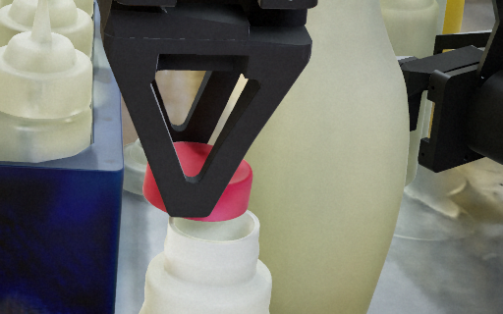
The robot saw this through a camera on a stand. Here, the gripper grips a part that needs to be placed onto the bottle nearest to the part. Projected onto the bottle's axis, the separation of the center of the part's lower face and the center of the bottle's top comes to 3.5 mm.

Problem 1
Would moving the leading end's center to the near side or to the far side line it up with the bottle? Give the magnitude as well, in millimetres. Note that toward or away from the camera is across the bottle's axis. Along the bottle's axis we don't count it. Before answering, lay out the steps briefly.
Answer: Leading end at (195, 197), bottle at (214, 221)
Gap along the axis ≈ 3.5 mm
Pushed straight on, it lands at (194, 205)
Its miss has a component of 13.6 px to the far side
Scale that way ≈ 1.26 px/mm
Offset = 13.6 / 1.26 = 10.8 mm
Answer: 10.8 mm to the near side
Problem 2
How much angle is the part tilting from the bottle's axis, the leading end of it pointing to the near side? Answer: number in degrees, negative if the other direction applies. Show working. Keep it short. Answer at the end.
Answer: If it were straight, the part would be seen about 64° from end-on
It's seen about 65° from end-on
Its upper end leans 65 - 64 = 1° to the far side, so its leading end points to the near side
Answer: 1
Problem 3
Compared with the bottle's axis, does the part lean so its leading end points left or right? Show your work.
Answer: Leading end at (195, 197)
10 mm back along its center line: (199, 172)
If it were straight, that would be at (197, 172)
The difference has a component of 2.3 px right
At about 2.81 px/mm, that's 2.3 / 2.81 = 0.8 mm
Its upper end leans asin(0.8 / 10) = 5° that way, so its leading end points left
Answer: left
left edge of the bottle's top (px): (167, 217)
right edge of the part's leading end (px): (248, 205)
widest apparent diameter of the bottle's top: 93 px
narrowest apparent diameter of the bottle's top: 42 px
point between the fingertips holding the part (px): (182, 190)
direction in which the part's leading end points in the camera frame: [-0.17, 0.90, 0.40]
